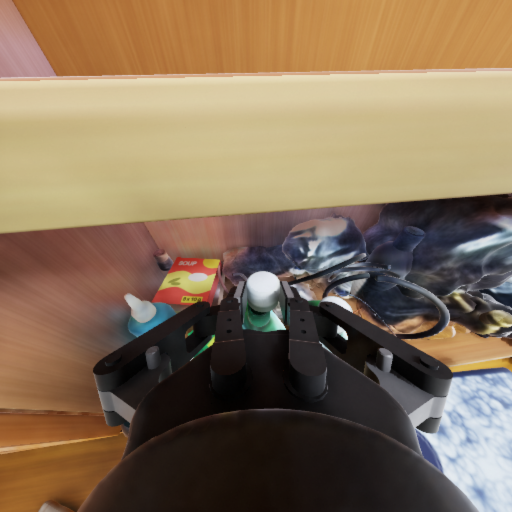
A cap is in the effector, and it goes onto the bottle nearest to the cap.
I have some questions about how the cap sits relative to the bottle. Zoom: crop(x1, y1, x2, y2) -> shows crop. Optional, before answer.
crop(210, 240, 310, 340)
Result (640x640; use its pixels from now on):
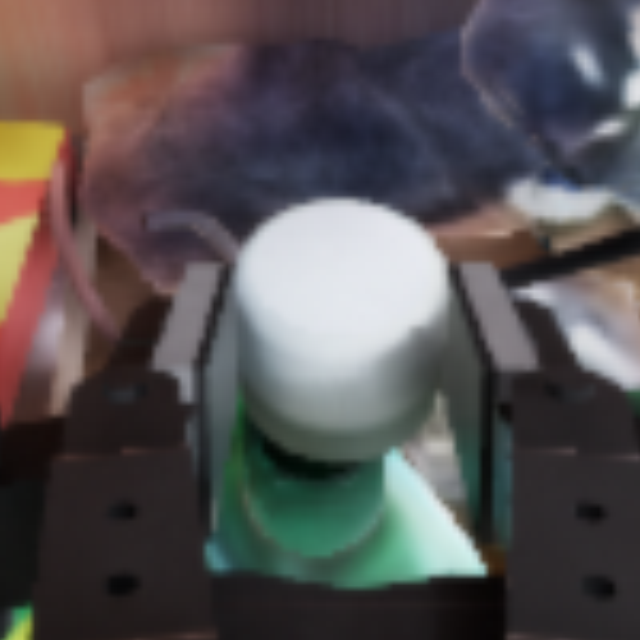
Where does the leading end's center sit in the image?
[339, 374]
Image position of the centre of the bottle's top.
[314, 423]
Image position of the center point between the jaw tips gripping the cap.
[340, 344]
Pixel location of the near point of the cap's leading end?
[339, 462]
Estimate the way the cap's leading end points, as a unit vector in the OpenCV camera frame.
[0.02, 0.79, 0.61]
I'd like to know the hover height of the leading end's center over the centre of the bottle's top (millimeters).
2.2 mm
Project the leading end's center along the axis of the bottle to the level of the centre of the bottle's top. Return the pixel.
[339, 381]
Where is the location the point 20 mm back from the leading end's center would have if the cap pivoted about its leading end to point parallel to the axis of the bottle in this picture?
[341, 300]
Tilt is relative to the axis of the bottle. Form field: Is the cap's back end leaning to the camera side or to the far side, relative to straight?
The back end leans 8° to the far side.
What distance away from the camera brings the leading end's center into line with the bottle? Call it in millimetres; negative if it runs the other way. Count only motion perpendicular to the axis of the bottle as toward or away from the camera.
-7.1
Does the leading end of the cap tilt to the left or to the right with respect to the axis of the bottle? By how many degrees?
0 deg
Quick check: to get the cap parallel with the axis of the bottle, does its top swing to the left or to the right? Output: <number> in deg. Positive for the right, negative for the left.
0
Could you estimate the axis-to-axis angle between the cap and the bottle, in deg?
8 deg
